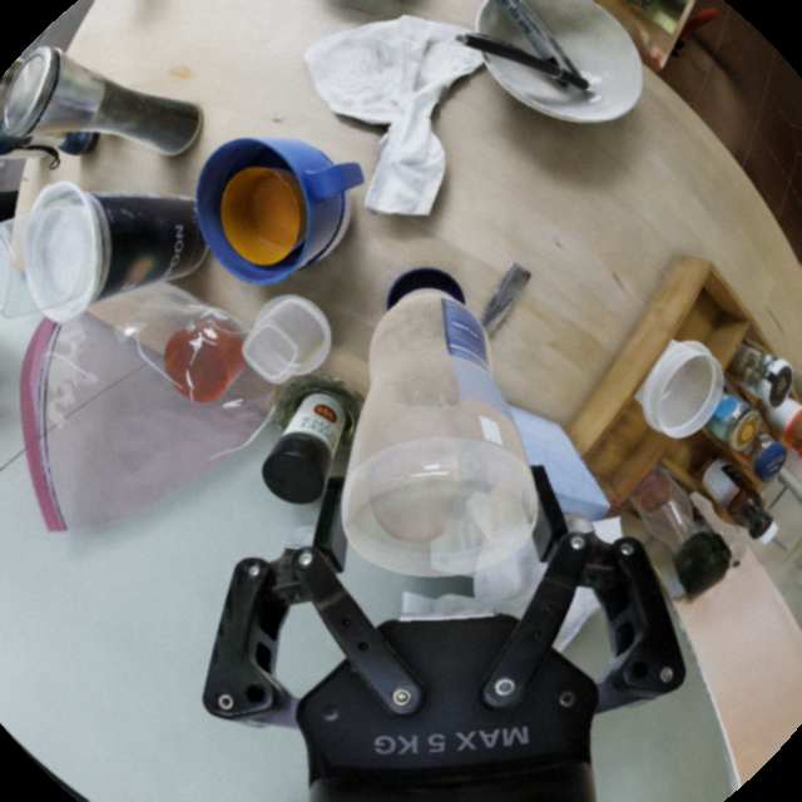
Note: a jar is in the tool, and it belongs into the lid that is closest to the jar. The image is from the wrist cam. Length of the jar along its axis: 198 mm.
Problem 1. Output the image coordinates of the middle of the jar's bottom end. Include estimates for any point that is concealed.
(427, 322)
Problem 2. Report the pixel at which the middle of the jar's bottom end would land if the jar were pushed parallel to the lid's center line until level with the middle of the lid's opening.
(427, 320)
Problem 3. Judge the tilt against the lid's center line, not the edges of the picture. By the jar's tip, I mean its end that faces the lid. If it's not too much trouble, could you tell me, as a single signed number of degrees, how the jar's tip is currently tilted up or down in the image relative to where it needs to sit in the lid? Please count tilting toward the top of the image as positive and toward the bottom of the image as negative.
+12°
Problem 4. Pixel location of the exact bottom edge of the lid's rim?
(425, 342)
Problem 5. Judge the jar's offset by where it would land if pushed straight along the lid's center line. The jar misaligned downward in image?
Yes
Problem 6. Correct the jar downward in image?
No
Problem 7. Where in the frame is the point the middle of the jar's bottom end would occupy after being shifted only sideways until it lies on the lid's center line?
(426, 308)
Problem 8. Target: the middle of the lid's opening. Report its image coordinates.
(426, 306)
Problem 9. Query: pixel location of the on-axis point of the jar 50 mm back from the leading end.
(430, 352)
